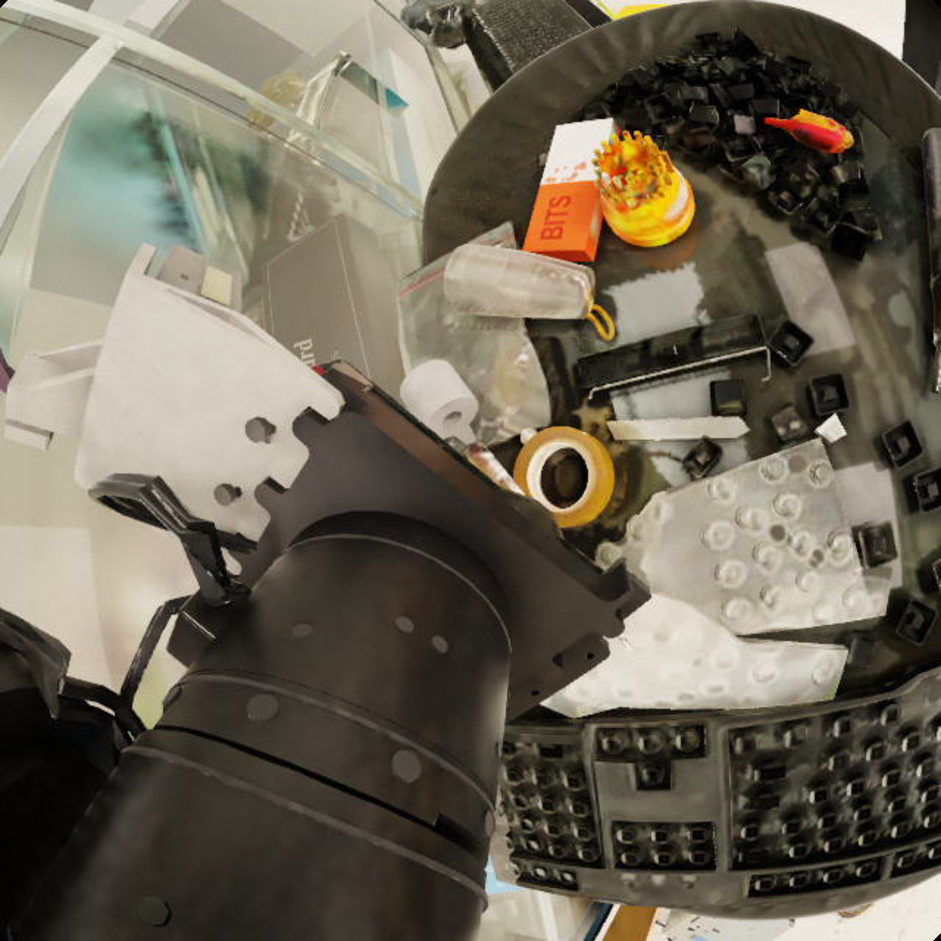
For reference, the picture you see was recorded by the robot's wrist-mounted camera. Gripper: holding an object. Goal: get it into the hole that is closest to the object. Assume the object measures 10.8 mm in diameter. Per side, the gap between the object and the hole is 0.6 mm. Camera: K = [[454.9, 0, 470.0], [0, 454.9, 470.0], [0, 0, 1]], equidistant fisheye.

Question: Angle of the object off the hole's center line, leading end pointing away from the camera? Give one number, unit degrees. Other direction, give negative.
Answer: 1
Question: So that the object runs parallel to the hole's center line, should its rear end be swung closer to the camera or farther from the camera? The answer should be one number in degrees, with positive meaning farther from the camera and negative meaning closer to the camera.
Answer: 1
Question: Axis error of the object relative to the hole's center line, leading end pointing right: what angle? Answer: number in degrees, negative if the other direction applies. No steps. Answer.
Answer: -4
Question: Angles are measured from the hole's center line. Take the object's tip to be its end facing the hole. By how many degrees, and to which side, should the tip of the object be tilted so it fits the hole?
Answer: 4° to the right
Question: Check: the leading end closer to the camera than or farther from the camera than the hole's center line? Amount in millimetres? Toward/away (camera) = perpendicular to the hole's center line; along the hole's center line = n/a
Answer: Closer, 7.4 mm
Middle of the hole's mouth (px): [451, 419]
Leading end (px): [472, 448]
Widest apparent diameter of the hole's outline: 23 px
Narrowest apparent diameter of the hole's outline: 12 px
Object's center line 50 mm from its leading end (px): [536, 528]
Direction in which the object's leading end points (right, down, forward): [-0.55, -0.72, 0.42]
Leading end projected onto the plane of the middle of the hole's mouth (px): [448, 412]
